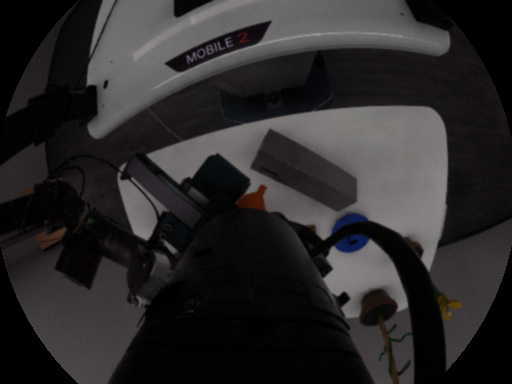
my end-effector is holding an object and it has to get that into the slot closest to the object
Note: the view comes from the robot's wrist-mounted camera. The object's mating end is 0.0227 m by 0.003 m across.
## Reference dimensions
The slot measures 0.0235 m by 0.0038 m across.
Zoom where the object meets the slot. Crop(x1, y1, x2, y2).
crop(210, 130, 310, 230)
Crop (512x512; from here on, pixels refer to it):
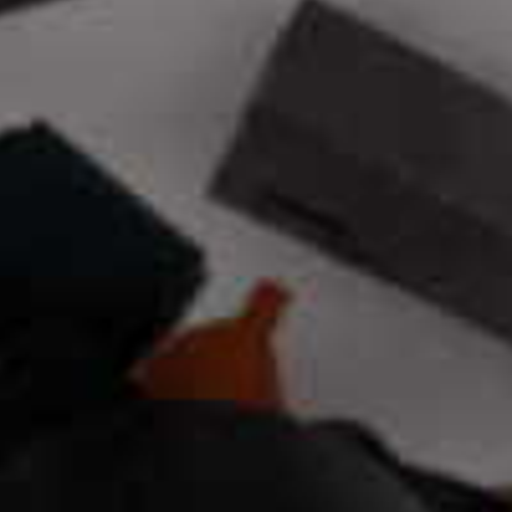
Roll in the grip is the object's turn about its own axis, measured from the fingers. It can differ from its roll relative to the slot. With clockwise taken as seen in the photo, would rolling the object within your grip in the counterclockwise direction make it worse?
Yes
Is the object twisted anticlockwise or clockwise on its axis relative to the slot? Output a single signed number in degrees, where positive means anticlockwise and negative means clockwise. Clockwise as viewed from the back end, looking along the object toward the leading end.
5
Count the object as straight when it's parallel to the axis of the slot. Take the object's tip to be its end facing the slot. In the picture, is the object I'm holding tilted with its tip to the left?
No
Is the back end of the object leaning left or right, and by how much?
Left, 10°
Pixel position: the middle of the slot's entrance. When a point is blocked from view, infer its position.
(302,211)
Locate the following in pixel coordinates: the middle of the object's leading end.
(277,287)
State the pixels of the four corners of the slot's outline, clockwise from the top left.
(259,185), (350,229), (343,238), (253,194)
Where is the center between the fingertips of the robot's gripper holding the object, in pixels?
(202,403)
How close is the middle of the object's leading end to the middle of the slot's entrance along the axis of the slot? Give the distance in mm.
22.9 mm
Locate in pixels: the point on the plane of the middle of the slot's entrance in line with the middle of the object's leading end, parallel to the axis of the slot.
(305,208)
